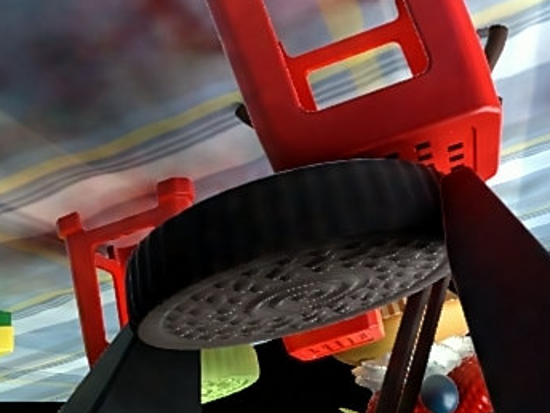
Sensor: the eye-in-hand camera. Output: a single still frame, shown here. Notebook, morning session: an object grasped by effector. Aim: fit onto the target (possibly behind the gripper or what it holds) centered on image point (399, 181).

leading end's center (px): [291, 234]
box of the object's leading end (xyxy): [124, 153, 451, 293]
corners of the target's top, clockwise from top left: [269, 182], [508, 100], [501, 180], [321, 239]
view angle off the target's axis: 71°
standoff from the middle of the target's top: 1.8 mm
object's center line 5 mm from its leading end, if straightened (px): [301, 271]
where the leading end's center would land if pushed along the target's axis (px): [288, 221]
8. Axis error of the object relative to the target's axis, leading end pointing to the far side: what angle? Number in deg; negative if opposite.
1
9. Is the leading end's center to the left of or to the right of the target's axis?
left
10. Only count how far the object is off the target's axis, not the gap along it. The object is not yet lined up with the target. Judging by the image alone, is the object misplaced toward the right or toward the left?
Toward the left
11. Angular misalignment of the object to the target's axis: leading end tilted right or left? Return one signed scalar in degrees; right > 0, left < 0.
0
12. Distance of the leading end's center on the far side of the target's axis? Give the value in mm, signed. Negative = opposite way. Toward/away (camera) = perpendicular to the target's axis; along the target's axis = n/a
2.7
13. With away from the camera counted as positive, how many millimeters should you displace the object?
-2.7 mm
